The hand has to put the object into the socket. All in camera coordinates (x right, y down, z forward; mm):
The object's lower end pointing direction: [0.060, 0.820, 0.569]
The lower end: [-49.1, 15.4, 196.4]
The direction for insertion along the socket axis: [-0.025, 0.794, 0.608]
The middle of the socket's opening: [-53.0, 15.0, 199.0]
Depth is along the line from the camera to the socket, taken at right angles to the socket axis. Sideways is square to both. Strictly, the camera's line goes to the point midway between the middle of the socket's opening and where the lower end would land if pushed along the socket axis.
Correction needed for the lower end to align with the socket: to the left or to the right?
left

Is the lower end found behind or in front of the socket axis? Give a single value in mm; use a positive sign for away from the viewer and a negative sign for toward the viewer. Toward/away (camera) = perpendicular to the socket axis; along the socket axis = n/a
-3.4

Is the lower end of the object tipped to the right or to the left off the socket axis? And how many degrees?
4° right

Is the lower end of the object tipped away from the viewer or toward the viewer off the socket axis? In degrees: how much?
4° toward
